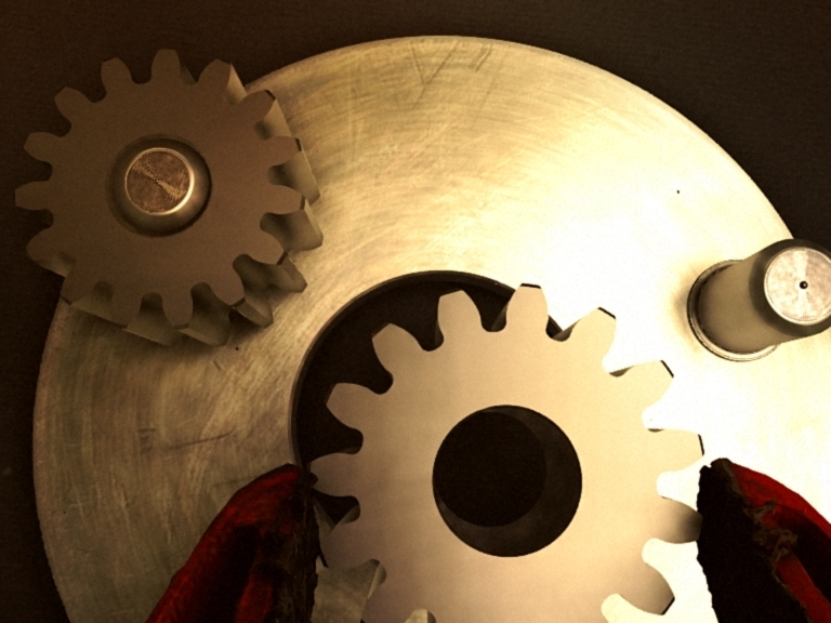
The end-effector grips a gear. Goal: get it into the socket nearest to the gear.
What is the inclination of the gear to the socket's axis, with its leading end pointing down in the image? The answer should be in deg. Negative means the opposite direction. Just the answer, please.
-1
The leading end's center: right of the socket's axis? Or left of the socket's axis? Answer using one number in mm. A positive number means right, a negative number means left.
5.5
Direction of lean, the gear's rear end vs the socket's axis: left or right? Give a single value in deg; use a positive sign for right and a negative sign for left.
0
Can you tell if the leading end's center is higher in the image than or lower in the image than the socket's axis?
Lower
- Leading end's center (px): (489, 468)
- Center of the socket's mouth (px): (441, 421)
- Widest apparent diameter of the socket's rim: 306 px
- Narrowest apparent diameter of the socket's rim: 298 px
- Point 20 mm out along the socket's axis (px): (445, 419)
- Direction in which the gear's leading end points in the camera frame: [0.01, 0.13, 0.99]
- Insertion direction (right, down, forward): [0.00, 0.14, 0.99]
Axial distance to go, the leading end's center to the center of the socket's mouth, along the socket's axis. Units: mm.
Unclear from nearly end-on: about 25 to 41 mm. A look from the side would settle it.
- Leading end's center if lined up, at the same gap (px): (447, 418)
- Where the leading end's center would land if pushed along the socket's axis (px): (475, 462)
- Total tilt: 1°
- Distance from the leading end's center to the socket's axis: 8.7 mm
